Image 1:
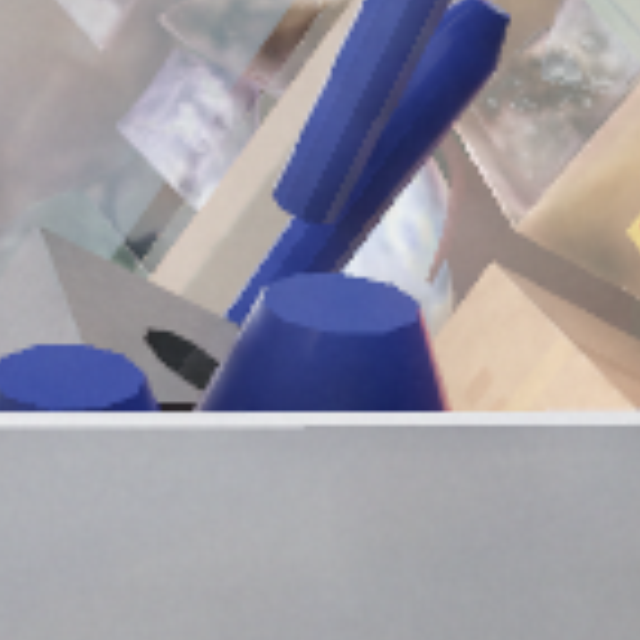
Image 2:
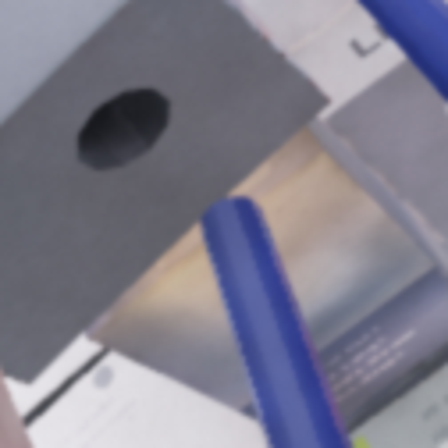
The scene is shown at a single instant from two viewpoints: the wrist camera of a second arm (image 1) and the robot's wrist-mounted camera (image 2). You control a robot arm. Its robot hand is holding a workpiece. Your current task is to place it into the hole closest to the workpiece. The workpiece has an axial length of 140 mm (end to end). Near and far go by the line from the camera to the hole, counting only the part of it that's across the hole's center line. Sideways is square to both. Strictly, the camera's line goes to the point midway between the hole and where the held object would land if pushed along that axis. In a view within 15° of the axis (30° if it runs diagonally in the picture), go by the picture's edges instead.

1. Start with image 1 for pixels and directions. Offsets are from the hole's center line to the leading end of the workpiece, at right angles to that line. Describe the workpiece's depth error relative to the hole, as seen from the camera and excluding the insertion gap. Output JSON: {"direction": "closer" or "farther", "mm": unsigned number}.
{"direction": "farther", "mm": 4}
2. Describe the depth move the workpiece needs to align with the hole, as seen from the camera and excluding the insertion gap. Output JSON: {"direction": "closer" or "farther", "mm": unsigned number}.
{"direction": "closer", "mm": 4}
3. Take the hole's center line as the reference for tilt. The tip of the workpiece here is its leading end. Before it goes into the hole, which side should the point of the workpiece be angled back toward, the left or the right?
It should be angled back toward the left.
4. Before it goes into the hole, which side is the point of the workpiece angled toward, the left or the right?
It's angled toward the right.
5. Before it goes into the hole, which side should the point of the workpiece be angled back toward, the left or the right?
It should be angled back toward the left.
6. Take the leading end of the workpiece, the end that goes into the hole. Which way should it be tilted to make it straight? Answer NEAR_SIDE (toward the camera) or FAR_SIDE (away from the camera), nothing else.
NEAR_SIDE
